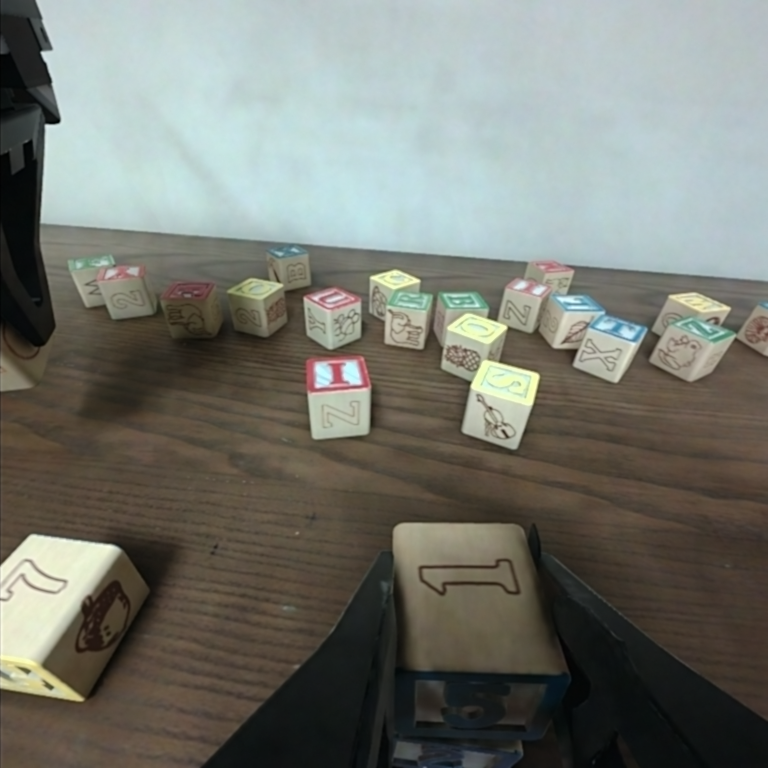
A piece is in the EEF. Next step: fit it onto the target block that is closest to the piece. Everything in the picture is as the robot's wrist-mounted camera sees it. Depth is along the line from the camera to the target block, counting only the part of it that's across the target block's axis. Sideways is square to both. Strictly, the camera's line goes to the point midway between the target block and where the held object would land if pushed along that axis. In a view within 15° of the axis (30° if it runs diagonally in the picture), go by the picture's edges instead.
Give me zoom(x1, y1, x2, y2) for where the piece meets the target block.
zoom(330, 498, 600, 768)
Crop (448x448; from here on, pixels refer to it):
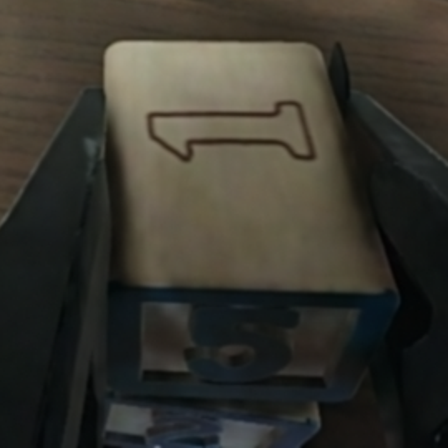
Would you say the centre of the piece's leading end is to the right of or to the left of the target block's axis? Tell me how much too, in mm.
right, 0.6 mm
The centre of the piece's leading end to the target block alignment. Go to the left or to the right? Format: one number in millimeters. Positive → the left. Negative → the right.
+0.6
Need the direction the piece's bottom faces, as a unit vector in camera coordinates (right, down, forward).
[0.04, 0.85, 0.52]
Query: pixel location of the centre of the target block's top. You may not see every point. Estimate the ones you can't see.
[203, 272]
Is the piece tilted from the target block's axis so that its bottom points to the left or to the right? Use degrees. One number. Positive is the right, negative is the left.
+6
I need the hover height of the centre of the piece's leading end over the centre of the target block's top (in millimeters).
3.7 mm
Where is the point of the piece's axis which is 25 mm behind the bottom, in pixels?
[225, 167]
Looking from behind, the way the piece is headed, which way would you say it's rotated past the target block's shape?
Counterclockwise.
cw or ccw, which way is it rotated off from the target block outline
ccw
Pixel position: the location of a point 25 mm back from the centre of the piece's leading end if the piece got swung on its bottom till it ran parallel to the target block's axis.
[244, 185]
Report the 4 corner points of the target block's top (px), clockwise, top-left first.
[114, 155], [284, 176], [321, 427], [99, 396]
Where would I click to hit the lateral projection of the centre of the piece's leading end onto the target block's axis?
[207, 263]
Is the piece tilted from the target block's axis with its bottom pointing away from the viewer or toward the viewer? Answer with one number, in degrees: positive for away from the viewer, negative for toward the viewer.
-2
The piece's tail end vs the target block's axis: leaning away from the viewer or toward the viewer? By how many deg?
away, 2°
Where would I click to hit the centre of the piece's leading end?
[212, 263]
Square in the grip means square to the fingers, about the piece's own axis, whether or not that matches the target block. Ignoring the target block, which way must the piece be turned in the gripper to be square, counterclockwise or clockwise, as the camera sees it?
It must be turned clockwise in the gripper.
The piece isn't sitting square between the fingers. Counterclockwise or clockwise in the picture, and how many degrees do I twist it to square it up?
Clockwise, 2°
